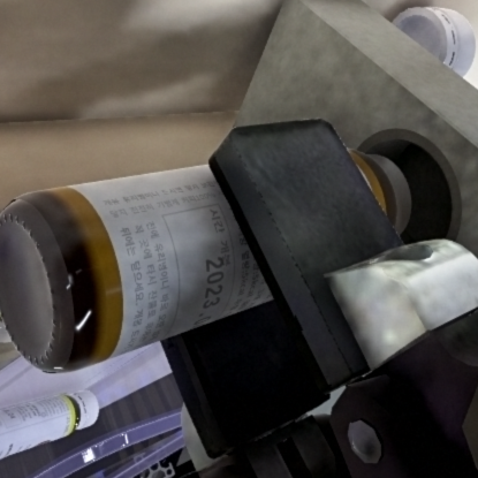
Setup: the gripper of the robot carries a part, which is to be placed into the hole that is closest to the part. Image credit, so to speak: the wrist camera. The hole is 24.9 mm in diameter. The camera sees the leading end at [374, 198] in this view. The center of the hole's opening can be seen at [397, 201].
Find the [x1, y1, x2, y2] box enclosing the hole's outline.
[350, 139, 452, 264]

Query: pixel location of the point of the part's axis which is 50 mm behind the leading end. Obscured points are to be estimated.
[163, 252]

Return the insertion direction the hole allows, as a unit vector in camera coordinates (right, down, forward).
[0.70, -0.10, 0.70]

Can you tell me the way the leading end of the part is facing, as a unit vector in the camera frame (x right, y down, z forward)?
[0.70, -0.13, 0.70]

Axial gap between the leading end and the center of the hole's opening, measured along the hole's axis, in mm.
1.1 mm

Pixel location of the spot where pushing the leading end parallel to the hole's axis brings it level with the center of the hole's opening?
[378, 197]

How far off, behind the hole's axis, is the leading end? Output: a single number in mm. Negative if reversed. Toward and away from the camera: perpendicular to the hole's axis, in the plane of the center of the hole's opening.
+4.6

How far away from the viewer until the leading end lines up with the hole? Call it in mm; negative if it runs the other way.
-4.6

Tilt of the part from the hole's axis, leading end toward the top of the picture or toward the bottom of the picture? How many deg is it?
Up, 2 degrees

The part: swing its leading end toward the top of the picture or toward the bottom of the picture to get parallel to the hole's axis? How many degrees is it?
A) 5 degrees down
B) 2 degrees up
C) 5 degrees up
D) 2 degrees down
D
